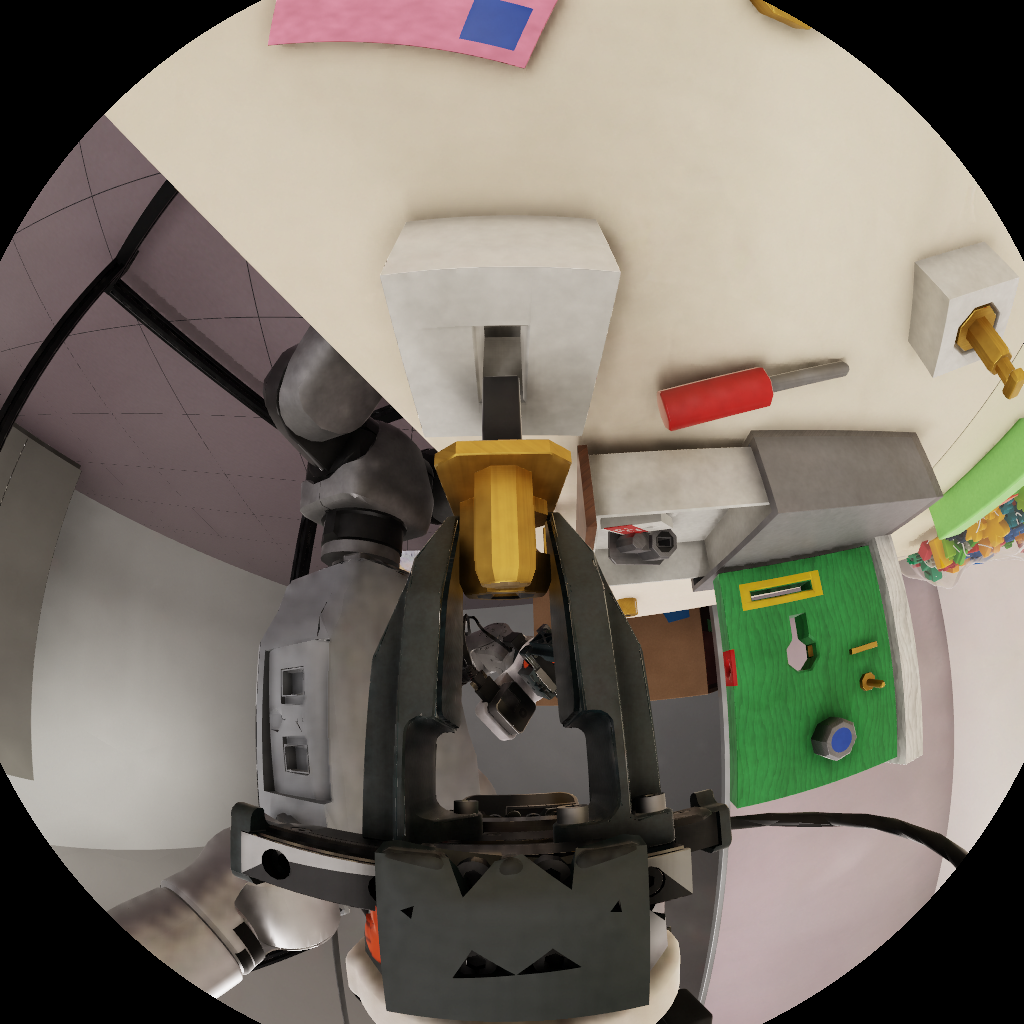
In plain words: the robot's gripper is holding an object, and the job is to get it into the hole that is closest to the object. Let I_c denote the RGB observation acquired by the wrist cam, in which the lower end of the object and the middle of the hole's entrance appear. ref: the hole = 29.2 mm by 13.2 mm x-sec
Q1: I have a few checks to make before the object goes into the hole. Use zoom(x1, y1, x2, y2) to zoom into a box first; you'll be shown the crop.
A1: zoom(330, 270, 750, 690)
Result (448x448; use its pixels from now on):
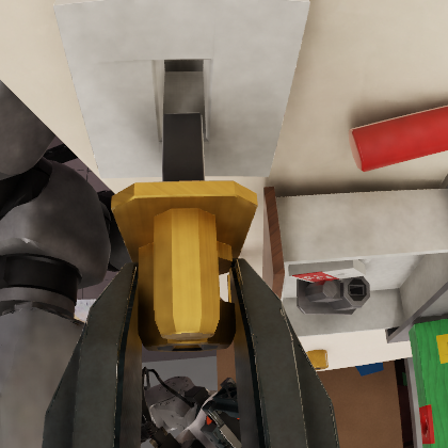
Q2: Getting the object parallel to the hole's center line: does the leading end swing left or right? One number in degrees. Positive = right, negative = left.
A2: 1
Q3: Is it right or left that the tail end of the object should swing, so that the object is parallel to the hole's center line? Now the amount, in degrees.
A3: Left, 1 degree
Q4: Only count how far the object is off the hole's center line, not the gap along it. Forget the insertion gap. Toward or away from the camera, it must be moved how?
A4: Toward the camera
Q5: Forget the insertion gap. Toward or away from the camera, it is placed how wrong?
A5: Too far away from the camera
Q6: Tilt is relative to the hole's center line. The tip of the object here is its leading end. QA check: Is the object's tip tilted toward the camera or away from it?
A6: The tip is tilted 7° toward the camera.
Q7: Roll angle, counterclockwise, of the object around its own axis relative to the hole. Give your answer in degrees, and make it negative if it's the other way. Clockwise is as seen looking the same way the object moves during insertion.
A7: -1
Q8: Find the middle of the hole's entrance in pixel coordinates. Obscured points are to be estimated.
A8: (183, 104)
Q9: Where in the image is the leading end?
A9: (182, 139)
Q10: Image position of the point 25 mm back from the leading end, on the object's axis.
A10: (184, 220)
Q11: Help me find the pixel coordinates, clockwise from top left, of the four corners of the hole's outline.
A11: (152, 61), (211, 60), (208, 140), (160, 141)
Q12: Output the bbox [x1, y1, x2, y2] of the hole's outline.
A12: [152, 60, 211, 141]
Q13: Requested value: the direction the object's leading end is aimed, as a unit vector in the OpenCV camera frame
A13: [-0.03, -0.95, 0.32]
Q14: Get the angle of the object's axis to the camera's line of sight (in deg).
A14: 55 degrees
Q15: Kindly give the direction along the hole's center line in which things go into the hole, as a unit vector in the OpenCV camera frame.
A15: [-0.01, -0.90, 0.43]
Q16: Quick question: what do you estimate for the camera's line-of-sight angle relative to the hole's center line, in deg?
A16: 43 degrees
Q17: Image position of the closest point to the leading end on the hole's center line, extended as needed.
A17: (183, 113)
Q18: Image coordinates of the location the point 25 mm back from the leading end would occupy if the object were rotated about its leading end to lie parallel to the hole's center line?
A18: (182, 215)
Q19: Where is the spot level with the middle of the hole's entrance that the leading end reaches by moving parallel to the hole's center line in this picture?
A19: (182, 130)
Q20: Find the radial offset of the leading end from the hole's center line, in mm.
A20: 10.3 mm
